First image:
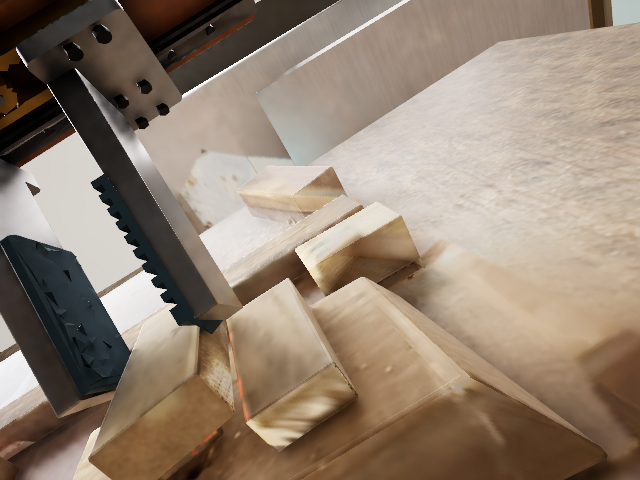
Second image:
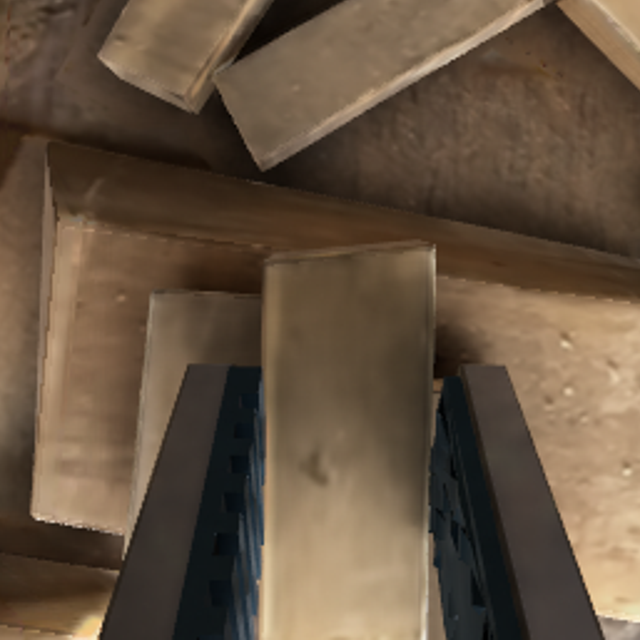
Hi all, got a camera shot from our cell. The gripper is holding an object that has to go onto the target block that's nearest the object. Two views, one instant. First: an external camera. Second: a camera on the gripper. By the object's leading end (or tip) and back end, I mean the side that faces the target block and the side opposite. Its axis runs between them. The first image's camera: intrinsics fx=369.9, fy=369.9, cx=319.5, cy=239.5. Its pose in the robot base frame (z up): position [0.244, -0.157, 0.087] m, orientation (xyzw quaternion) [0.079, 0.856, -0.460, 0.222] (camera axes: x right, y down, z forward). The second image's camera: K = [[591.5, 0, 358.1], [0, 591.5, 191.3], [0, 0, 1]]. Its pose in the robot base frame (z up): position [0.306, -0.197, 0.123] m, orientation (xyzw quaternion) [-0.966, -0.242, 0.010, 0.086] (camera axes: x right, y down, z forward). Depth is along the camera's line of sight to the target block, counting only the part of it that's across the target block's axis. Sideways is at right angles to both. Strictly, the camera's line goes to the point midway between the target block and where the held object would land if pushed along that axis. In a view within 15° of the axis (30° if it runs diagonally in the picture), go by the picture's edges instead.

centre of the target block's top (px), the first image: (270, 336)
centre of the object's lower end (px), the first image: (193, 378)
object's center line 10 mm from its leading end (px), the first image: (168, 352)
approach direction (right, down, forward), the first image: [0.45, 0.75, 0.48]
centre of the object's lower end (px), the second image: (344, 414)
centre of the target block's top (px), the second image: (212, 431)
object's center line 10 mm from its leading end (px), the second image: (345, 441)
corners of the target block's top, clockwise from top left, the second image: (148, 286), (299, 293), (280, 589), (116, 582)
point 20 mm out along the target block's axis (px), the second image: (176, 468)
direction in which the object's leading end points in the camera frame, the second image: [-0.04, 0.02, 1.00]
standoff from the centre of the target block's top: 6 mm
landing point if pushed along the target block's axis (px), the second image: (344, 407)
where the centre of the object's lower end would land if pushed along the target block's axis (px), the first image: (207, 391)

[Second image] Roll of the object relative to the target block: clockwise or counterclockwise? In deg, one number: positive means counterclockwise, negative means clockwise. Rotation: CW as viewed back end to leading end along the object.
2

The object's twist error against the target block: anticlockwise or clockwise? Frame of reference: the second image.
The twist error is anticlockwise.

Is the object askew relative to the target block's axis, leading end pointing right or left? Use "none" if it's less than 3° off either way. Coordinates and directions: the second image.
none

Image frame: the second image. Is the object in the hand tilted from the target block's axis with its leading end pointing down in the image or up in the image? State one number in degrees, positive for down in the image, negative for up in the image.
-9

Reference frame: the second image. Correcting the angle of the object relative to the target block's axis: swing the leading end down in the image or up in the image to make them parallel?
down

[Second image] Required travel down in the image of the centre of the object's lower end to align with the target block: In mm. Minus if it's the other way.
4

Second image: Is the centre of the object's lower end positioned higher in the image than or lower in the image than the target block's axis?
higher
